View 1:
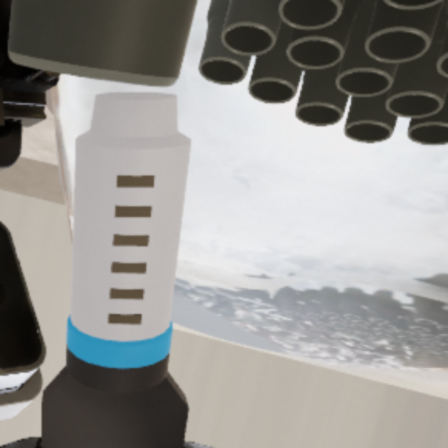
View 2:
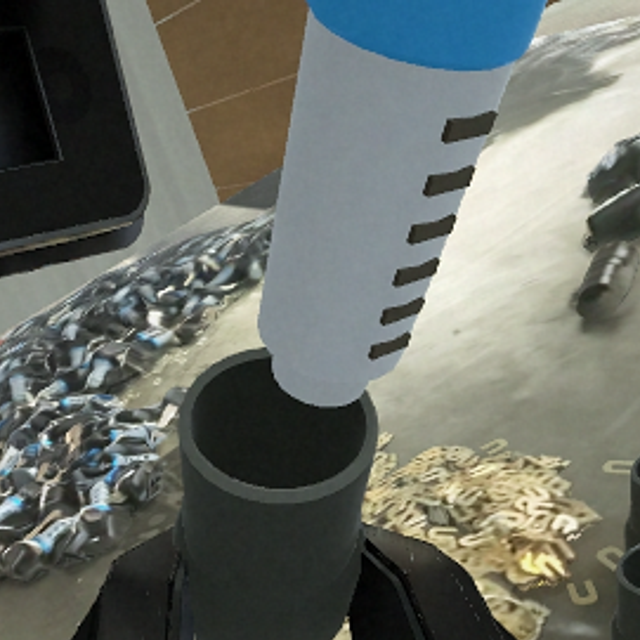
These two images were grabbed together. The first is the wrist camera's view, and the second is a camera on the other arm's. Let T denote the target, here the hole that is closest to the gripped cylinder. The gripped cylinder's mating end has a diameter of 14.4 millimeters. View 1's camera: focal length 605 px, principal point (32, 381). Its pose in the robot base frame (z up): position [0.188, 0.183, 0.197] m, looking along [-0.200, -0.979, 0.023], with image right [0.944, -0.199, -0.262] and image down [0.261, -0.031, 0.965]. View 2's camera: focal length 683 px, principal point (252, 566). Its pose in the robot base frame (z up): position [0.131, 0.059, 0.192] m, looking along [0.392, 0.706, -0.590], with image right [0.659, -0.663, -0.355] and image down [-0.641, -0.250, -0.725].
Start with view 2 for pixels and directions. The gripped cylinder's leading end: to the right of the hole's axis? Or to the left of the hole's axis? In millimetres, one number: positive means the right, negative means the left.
3.7

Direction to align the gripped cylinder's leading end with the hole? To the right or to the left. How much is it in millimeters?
3.7 mm left

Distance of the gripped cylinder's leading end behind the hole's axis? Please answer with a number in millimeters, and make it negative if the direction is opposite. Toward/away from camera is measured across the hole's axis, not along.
4.6

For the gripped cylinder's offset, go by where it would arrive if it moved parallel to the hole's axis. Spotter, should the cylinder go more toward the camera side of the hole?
Yes

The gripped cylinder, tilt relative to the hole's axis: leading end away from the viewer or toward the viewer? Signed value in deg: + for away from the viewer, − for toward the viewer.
-5

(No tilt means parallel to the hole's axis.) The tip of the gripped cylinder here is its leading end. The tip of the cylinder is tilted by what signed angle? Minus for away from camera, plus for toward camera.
+5°
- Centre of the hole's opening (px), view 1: (91, 71)
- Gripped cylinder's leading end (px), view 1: (136, 95)
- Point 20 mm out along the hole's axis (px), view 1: (66, 231)
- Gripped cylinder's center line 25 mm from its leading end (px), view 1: (122, 287)
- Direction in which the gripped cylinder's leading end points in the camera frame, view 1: [-0.01, -0.86, -0.51]
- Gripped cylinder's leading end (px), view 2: (319, 373)
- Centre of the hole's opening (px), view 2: (278, 414)
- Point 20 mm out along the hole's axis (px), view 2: (294, 236)
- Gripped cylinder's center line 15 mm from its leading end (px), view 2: (357, 235)
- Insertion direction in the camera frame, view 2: [-0.03, 0.50, 0.86]
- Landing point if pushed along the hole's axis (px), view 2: (317, 386)
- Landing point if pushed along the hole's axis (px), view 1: (139, 79)
